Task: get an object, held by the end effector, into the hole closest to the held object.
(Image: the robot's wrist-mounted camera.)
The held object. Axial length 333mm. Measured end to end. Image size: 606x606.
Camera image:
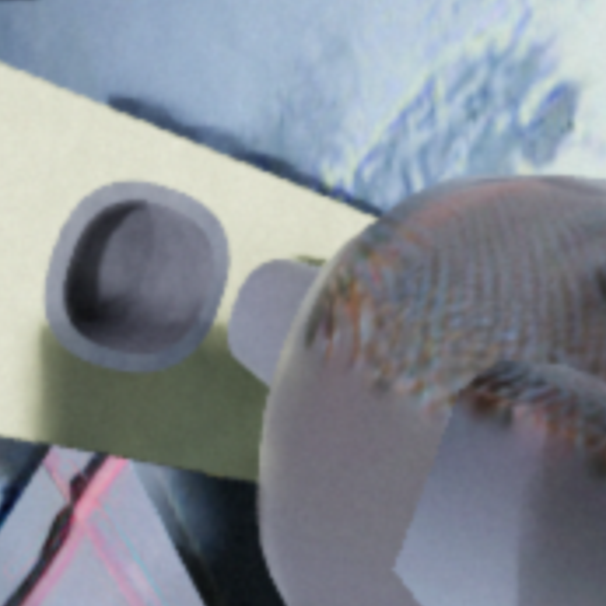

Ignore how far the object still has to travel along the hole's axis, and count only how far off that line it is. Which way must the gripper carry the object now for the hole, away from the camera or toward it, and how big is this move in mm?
Toward the camera, 11 mm.
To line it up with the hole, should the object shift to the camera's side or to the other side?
the camera's side
